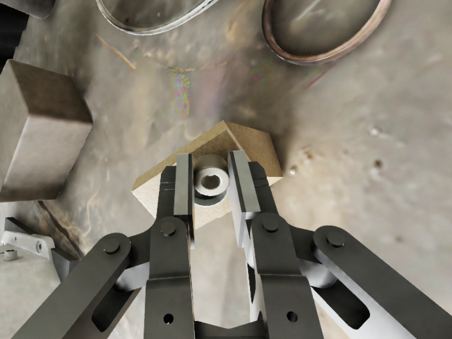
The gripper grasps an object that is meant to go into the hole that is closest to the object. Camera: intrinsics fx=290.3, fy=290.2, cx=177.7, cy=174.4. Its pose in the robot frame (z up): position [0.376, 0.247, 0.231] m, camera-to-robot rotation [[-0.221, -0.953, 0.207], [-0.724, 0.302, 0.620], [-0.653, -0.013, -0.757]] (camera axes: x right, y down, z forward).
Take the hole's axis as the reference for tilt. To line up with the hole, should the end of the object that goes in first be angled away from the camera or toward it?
away
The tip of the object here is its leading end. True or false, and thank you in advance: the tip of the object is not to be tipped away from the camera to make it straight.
False
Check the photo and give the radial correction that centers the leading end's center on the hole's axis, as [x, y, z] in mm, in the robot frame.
[-8.9, 7.5, -3.2]
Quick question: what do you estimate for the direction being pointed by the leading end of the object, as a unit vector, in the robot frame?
[0.72, 0.30, -0.62]
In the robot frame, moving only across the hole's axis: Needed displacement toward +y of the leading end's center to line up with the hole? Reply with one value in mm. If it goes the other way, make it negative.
7
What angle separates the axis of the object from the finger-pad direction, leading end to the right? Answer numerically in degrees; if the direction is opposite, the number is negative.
0
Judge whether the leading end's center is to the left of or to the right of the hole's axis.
right
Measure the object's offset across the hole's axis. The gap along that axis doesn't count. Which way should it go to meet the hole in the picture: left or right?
Left
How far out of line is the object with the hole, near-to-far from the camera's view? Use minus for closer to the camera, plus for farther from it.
-12 mm
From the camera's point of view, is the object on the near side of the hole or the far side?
The near side.
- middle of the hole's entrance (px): (206, 187)
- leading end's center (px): (210, 168)
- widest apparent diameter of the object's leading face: 35 px
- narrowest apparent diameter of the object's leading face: 29 px
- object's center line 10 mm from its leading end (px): (211, 181)
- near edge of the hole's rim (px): (204, 168)
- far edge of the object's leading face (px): (210, 182)
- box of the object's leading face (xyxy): [192, 153, 227, 182]
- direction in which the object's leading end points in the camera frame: [0.03, -0.59, 0.81]
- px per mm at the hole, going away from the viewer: 1.7
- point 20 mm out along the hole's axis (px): (207, 208)
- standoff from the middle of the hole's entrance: 3 mm
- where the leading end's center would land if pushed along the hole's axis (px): (209, 166)
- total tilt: 10°
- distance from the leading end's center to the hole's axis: 12 mm
